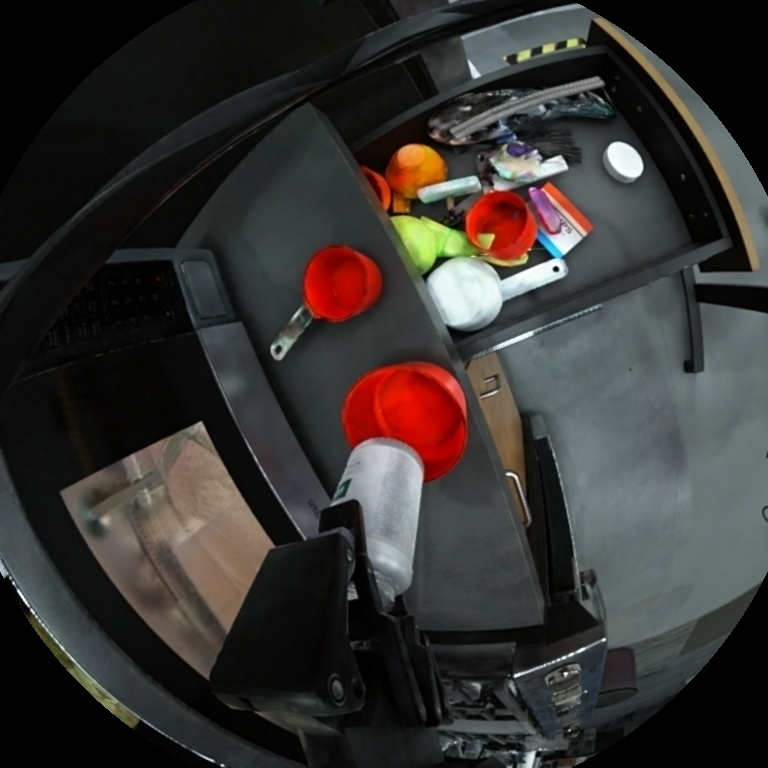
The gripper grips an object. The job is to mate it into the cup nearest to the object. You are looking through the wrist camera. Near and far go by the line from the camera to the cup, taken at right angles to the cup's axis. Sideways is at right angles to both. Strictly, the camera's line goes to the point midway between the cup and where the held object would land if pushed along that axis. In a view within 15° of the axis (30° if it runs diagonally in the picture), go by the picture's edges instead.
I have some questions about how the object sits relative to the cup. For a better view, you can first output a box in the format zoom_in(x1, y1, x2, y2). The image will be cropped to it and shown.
zoom_in(230, 270, 580, 620)
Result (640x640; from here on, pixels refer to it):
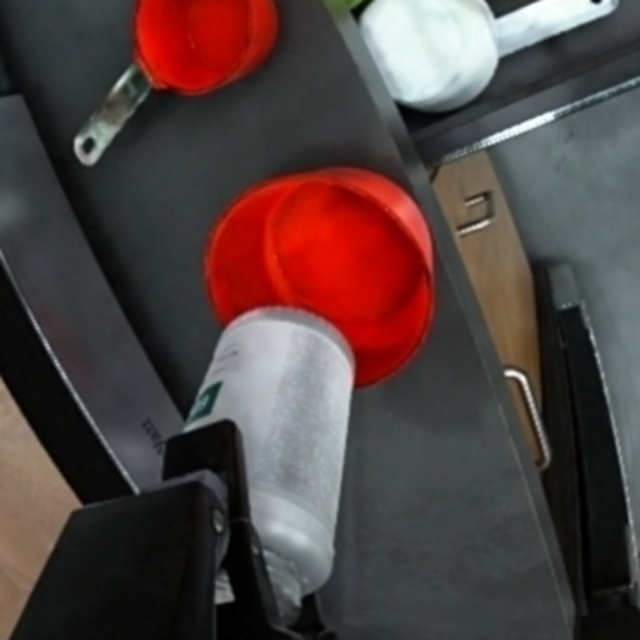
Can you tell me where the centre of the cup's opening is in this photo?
(311, 293)
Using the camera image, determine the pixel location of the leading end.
(286, 357)
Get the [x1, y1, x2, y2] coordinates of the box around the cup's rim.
[209, 180, 427, 387]
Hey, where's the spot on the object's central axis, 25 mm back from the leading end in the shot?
(275, 402)
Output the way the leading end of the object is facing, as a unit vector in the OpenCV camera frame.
[0.17, -0.42, 0.89]
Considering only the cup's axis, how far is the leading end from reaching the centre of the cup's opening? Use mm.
12.5 mm
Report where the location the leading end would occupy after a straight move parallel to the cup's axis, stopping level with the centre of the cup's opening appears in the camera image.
(298, 341)
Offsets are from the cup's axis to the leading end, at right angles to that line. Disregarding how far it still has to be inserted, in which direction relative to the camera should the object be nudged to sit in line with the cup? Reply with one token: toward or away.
toward
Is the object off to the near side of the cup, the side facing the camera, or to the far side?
far
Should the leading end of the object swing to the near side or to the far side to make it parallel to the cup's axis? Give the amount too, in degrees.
0 degrees
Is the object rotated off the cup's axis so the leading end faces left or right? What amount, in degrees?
14 degrees left
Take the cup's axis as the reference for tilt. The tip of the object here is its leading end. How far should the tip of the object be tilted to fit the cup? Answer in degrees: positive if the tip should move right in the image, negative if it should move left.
+14°
